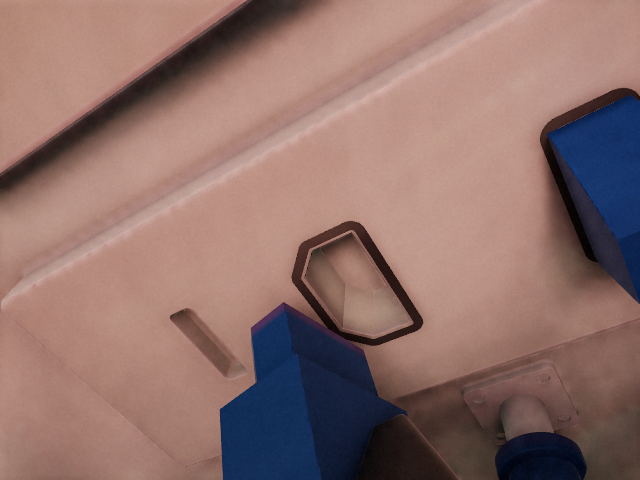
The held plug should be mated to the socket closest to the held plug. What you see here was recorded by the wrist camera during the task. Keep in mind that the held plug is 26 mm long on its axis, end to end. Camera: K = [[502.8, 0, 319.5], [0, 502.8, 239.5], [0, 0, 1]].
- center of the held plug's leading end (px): [304, 343]
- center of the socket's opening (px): [352, 292]
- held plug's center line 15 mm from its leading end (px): [327, 447]
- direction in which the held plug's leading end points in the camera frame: [-0.19, -0.63, 0.75]
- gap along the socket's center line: 10.2 mm
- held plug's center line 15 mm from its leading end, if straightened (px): [290, 439]
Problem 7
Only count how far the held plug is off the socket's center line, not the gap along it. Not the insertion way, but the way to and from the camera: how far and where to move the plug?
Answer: 1.5 mm closer to the camera
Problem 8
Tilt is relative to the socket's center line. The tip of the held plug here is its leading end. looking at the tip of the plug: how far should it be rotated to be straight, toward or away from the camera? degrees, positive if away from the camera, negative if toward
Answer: +7°
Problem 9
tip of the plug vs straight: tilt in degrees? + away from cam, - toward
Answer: -7°
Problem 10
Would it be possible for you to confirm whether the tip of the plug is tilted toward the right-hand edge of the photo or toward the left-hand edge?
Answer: It is tilted toward the left-hand edge.
